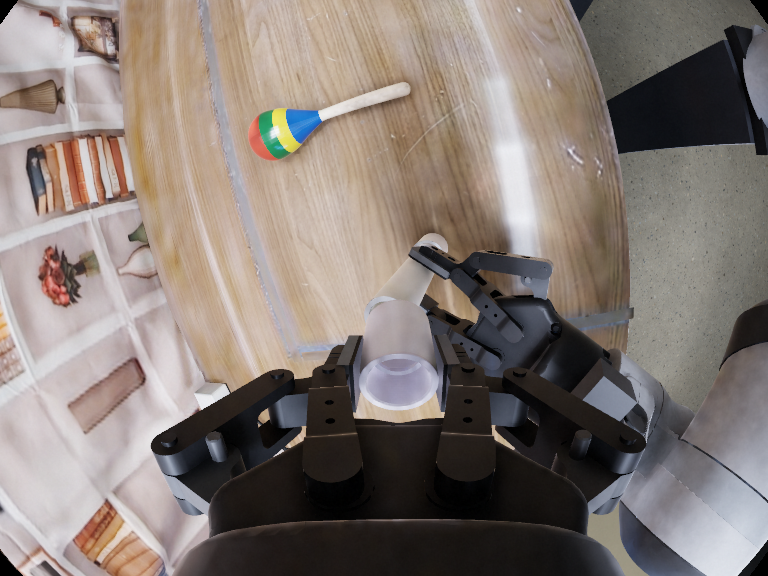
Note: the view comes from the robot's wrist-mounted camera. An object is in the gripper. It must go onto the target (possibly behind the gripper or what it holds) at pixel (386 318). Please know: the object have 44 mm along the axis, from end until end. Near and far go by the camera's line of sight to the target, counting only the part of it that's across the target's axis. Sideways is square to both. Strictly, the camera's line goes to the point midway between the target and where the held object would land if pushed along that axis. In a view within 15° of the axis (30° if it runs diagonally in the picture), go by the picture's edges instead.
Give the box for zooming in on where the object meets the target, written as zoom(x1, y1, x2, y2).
zoom(310, 240, 480, 410)
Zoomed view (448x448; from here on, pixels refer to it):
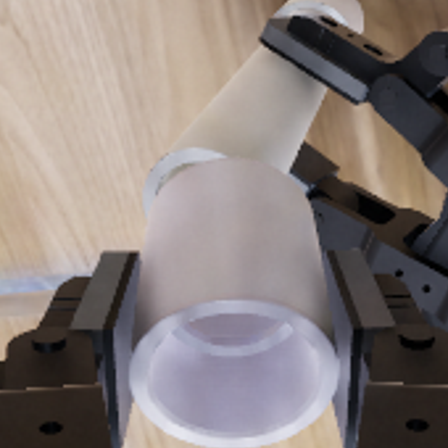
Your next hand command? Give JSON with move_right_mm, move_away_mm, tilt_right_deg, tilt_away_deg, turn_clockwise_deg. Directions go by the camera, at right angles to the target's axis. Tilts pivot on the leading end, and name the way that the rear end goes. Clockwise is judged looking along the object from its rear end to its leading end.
{"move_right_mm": -7.6, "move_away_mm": 4.4, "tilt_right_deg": -16, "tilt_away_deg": 1, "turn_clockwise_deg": 0}
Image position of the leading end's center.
[230, 229]
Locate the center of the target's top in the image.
[200, 207]
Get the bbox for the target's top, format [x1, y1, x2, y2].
[142, 149, 261, 262]
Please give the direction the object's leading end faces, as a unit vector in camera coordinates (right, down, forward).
[0.02, -0.45, 0.89]
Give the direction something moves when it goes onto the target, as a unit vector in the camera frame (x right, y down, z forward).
[0.28, -0.33, 0.90]
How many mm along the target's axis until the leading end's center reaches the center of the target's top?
9.1 mm
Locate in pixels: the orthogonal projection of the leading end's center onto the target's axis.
[188, 226]
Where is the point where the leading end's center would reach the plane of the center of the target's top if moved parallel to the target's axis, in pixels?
[241, 210]
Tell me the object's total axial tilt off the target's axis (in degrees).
16°
